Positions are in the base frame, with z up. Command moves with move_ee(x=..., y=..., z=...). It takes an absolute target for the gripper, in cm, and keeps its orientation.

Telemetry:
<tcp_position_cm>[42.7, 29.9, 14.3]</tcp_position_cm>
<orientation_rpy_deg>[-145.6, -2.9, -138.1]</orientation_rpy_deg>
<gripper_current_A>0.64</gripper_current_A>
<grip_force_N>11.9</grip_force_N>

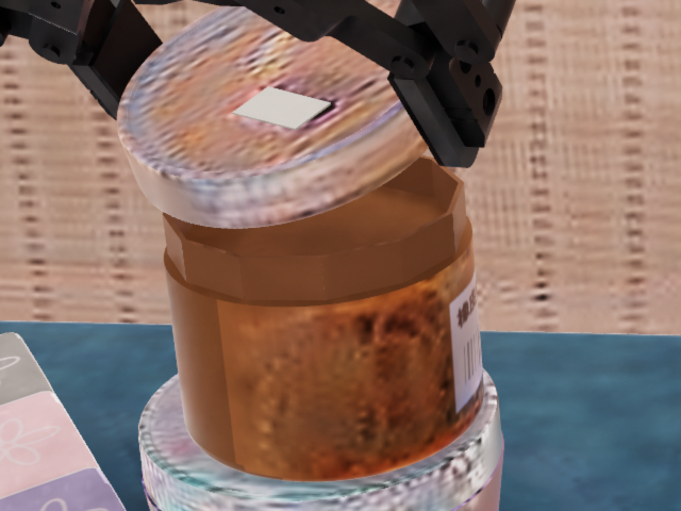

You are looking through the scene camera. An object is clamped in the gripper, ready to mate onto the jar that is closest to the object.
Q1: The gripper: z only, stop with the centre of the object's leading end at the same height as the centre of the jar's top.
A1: move_ee(x=42.7, y=29.9, z=12.0)
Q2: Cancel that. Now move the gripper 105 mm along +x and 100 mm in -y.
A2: move_ee(x=53.2, y=19.9, z=14.3)
